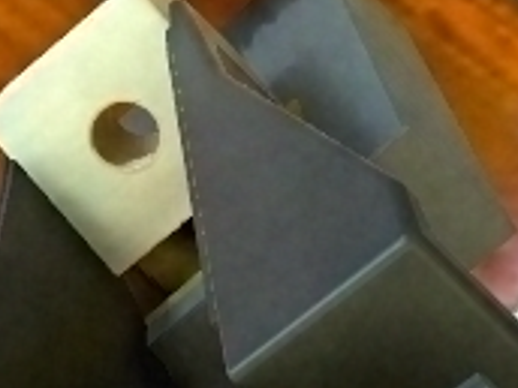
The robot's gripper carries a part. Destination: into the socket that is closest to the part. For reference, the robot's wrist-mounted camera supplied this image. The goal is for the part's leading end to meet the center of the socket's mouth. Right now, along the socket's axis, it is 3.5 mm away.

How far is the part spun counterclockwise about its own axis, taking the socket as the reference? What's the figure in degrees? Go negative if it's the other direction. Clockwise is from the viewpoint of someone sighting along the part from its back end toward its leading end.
-1
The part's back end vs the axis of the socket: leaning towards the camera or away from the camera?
away
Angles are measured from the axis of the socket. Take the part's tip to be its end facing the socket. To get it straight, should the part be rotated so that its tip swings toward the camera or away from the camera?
Away from the camera
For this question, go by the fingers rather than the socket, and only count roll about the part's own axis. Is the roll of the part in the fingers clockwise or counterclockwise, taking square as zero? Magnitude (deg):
counterclockwise, 1 deg
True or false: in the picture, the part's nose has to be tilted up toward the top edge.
True
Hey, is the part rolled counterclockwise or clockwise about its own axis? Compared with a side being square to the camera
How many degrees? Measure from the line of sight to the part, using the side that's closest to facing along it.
clockwise, 19 deg
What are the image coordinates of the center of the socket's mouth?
(206,223)
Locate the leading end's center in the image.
(201,194)
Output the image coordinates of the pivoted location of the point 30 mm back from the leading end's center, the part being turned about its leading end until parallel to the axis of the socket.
(53,66)
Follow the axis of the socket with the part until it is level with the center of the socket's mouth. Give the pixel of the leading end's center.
(217,209)
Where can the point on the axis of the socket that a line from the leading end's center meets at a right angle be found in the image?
(190,208)
